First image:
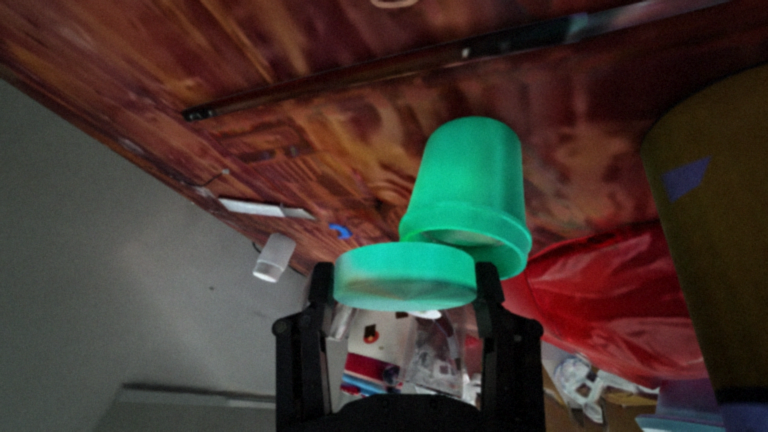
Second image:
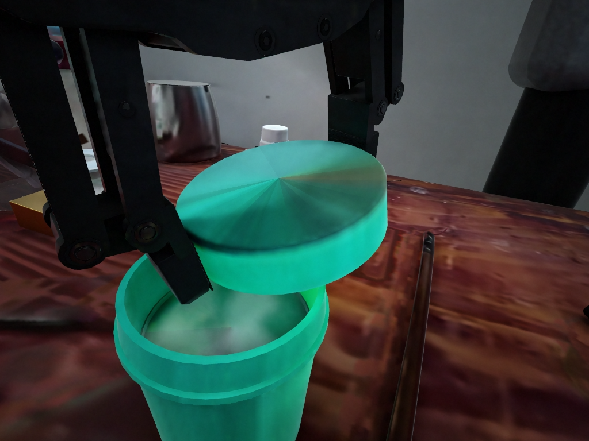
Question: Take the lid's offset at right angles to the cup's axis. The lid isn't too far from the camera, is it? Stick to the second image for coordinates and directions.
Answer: Yes, it is.

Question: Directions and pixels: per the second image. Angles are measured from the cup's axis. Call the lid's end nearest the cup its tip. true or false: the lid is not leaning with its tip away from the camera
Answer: false

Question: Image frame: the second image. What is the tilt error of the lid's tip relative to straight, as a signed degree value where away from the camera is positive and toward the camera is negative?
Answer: +6°

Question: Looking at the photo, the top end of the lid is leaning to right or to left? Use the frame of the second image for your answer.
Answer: left

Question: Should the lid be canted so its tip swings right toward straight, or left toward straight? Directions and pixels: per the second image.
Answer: Left

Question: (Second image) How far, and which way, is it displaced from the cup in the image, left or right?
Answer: 19 mm right
